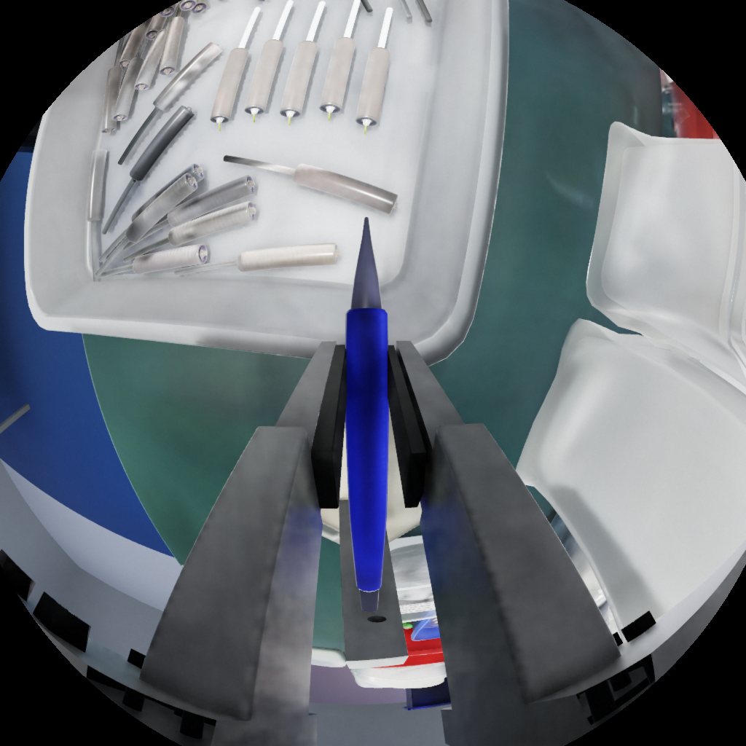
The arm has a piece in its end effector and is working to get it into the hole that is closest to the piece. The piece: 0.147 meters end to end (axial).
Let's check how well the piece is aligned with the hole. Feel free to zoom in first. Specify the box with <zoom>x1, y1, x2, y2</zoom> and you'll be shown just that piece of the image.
<zoom>320, 550, 420, 650</zoom>
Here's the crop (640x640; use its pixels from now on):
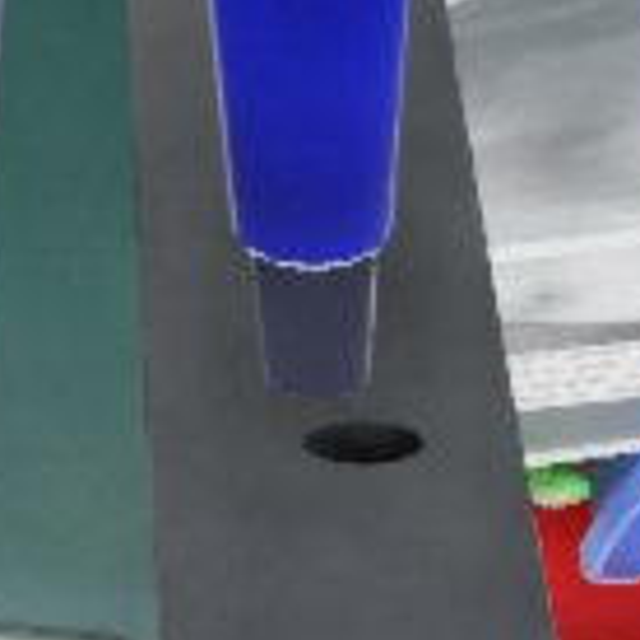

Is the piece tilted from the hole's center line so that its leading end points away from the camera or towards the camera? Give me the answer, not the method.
Towards

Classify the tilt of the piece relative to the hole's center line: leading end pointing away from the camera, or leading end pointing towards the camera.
Towards

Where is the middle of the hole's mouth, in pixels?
[363, 443]

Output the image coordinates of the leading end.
[316, 396]

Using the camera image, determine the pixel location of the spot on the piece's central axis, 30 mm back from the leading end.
[312, 141]

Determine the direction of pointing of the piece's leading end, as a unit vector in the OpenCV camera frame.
[0.00, 0.98, 0.18]

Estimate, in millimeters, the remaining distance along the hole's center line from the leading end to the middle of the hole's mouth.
10.7 mm

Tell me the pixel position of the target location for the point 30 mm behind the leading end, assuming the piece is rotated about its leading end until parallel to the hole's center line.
[312, 241]

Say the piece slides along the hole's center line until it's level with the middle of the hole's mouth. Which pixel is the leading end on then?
[317, 437]
